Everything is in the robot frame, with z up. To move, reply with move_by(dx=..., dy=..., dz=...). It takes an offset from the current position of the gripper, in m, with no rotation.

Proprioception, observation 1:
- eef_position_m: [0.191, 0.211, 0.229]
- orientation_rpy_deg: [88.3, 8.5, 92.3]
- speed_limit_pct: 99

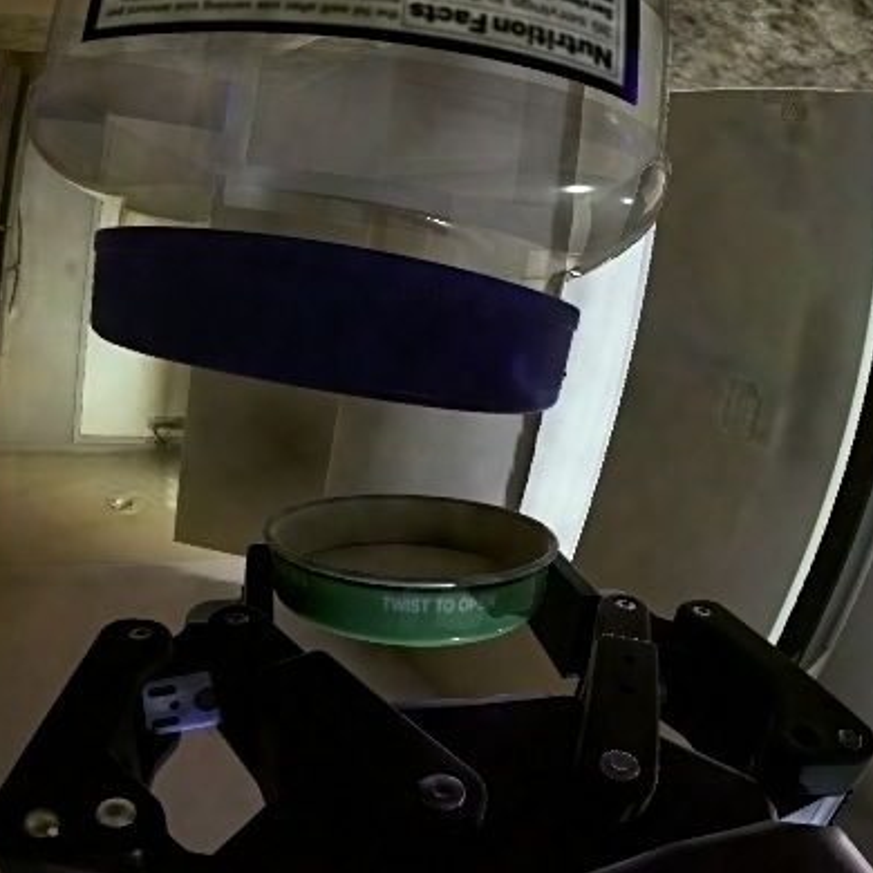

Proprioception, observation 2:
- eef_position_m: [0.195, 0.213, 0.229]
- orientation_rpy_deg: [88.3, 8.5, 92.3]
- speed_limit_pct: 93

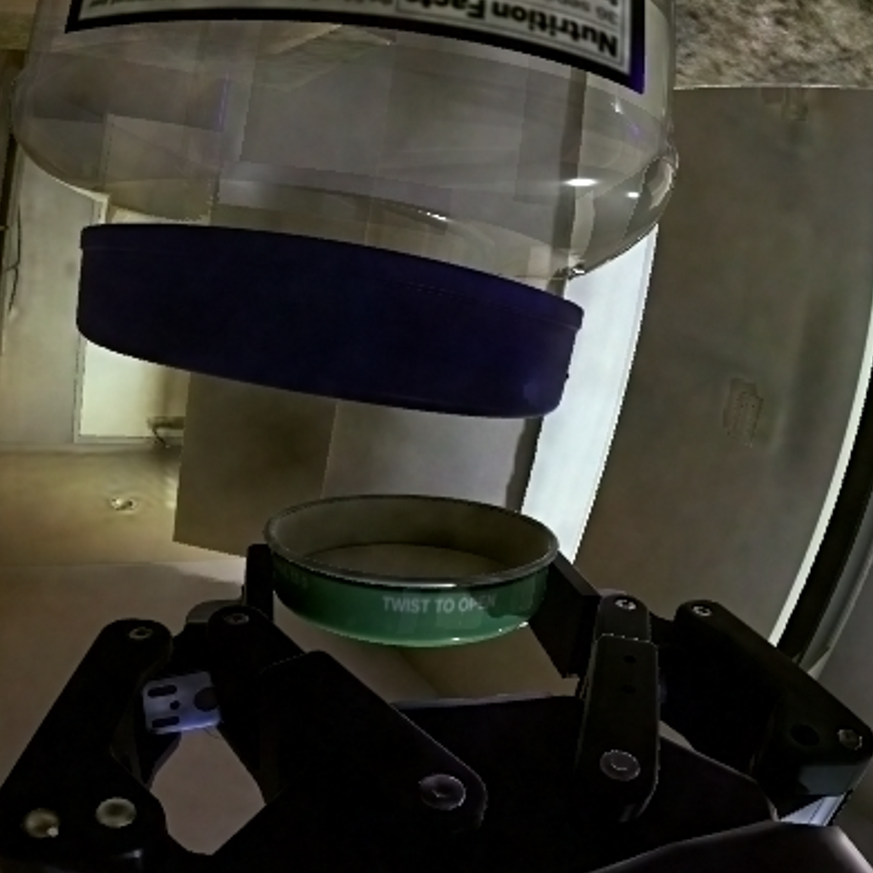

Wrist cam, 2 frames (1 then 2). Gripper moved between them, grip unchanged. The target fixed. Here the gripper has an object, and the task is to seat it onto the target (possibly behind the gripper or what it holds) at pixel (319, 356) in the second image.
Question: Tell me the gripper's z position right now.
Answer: 0.229 m

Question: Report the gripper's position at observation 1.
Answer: [0.191, 0.211, 0.229]
